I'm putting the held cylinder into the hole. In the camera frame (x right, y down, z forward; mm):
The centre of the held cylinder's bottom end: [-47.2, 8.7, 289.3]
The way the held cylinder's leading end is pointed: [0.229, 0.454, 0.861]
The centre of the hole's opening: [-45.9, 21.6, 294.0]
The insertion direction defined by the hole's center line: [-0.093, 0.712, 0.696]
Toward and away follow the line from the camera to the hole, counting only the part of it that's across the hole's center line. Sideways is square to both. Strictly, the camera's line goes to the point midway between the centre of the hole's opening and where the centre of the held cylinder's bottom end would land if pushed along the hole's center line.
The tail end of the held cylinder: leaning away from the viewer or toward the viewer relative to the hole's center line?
Toward
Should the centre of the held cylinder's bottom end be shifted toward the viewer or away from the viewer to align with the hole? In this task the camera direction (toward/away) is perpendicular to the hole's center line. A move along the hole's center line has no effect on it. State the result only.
Toward
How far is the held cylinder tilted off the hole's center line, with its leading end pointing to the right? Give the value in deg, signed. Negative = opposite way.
+21
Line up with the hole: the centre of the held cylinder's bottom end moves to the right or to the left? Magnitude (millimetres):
1.6 mm right
